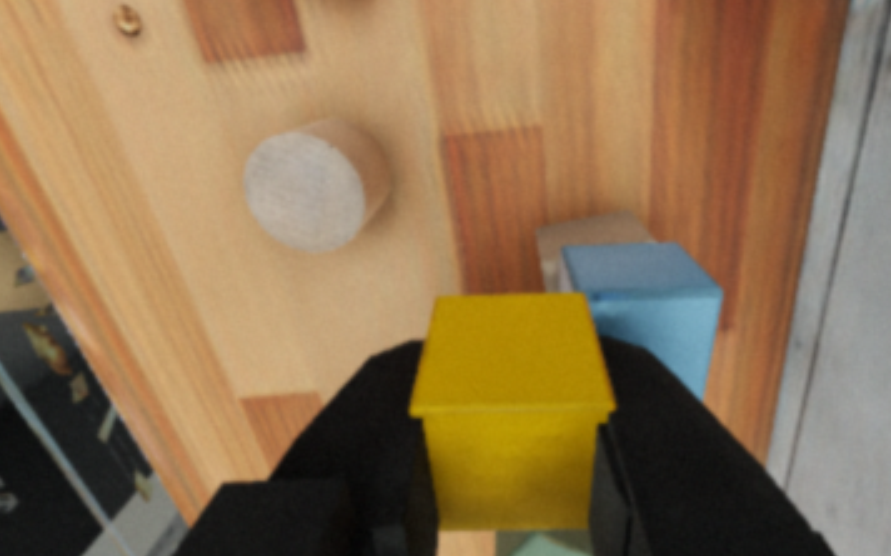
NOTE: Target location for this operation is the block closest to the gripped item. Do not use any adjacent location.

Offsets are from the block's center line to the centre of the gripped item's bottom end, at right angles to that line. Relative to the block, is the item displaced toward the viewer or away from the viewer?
Toward the viewer
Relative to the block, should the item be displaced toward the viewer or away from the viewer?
Away from the viewer
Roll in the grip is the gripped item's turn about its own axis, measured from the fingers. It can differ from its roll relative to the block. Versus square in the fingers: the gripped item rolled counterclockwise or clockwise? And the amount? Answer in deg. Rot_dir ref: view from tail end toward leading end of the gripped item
0°
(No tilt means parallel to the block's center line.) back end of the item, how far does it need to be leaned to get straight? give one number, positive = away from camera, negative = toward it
-5°
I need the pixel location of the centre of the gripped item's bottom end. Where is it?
(510, 352)
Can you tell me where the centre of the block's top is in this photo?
(637, 415)
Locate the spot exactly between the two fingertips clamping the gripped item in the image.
(511, 391)
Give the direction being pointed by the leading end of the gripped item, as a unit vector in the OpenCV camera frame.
[0.00, -0.53, 0.85]
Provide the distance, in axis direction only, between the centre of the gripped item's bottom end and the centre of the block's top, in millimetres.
3.4
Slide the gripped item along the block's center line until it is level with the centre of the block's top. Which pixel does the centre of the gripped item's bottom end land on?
(510, 343)
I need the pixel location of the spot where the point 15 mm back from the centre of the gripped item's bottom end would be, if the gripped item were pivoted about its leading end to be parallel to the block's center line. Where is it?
(511, 399)
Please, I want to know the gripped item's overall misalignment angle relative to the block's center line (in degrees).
5
